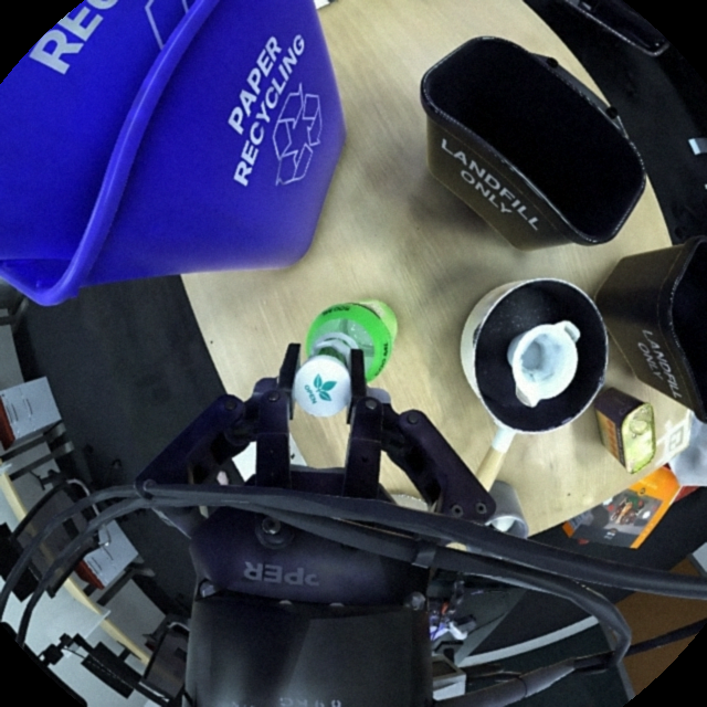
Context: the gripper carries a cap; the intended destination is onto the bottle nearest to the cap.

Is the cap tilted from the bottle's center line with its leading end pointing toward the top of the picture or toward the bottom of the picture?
down
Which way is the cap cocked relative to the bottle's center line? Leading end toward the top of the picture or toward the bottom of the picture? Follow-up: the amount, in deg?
down, 7°
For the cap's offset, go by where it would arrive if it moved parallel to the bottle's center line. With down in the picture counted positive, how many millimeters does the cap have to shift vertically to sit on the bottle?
-8 mm
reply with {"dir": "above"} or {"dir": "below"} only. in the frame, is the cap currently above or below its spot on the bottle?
{"dir": "below"}
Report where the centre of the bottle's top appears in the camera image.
[327, 364]
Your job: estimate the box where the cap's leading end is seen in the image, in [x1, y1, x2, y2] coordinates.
[296, 355, 349, 407]
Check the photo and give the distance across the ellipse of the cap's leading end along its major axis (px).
53 px
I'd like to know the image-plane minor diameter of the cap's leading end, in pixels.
52 px
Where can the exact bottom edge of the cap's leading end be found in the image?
[324, 407]
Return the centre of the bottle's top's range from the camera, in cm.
17.6 cm
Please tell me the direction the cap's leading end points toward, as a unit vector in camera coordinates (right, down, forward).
[-0.08, -0.08, 0.99]
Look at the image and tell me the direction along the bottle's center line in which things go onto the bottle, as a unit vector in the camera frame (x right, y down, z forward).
[0.17, -0.19, 0.97]
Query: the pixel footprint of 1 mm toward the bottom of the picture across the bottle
1.7
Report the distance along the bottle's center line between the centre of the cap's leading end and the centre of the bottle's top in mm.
8 mm
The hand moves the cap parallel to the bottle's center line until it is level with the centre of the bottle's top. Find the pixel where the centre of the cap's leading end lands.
[327, 377]
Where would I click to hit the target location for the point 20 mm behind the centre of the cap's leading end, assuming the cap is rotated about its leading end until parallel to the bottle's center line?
[312, 392]
